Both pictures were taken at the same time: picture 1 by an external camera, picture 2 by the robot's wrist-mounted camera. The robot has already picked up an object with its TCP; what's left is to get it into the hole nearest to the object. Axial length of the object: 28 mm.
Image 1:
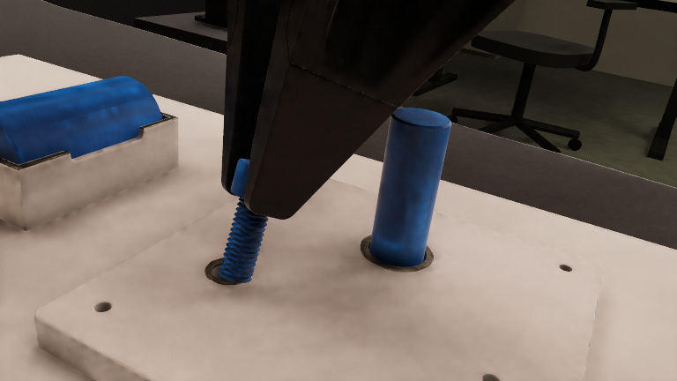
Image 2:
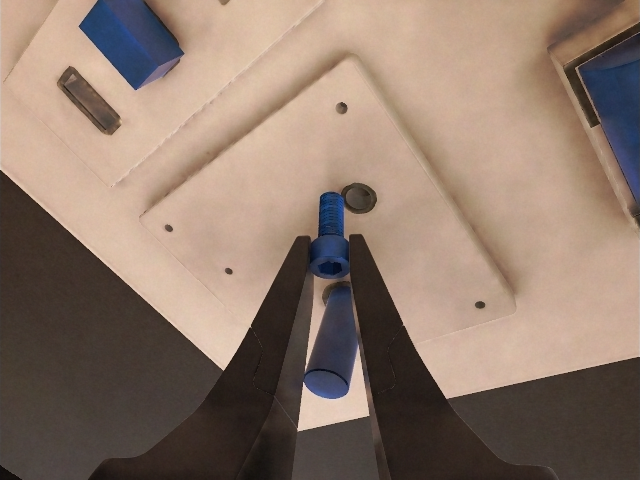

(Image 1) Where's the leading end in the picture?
(234, 276)
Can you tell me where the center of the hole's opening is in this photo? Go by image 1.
(229, 270)
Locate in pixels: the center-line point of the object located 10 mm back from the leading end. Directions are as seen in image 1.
(245, 237)
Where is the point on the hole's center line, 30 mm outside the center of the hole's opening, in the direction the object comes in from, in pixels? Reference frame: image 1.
(233, 164)
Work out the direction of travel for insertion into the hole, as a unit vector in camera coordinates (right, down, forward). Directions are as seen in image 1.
[-0.11, 0.90, 0.42]
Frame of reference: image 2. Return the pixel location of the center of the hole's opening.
(358, 198)
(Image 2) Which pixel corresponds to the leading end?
(331, 199)
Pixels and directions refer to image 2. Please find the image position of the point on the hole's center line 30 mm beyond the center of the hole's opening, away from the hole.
(341, 250)
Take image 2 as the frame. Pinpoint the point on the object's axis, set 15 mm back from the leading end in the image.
(331, 234)
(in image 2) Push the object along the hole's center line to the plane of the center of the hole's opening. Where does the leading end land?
(334, 193)
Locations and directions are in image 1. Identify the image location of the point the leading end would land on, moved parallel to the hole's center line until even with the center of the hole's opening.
(234, 290)
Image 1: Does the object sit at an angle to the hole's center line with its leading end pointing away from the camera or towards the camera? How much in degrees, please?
16° towards
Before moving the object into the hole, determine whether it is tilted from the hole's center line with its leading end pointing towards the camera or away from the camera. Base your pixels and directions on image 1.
towards
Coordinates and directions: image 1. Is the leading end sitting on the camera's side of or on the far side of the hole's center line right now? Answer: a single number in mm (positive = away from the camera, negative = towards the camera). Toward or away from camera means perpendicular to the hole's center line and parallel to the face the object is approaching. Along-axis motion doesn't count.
-8
